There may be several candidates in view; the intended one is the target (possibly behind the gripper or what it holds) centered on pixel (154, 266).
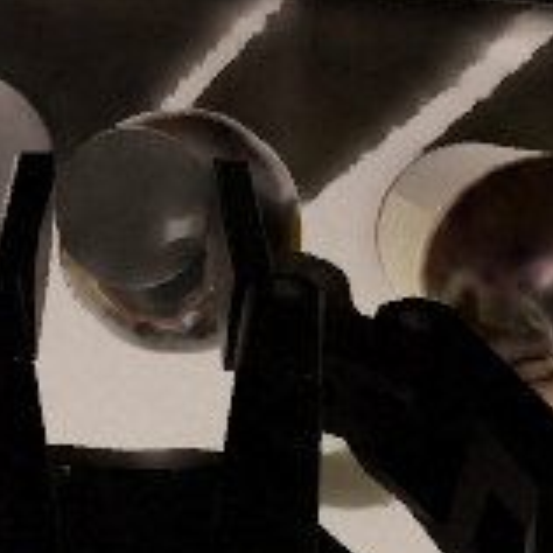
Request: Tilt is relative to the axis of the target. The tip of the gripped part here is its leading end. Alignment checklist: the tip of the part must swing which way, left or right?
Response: right

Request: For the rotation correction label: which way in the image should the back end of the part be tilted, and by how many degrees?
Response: Left, 9°

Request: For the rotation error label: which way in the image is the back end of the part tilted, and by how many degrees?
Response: Right, 9°

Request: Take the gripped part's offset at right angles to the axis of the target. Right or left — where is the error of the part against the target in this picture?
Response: Left

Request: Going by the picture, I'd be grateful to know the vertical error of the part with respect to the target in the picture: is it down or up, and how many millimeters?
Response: Up, 14 mm

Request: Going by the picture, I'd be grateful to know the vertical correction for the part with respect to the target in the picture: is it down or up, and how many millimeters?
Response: Down, 14 mm
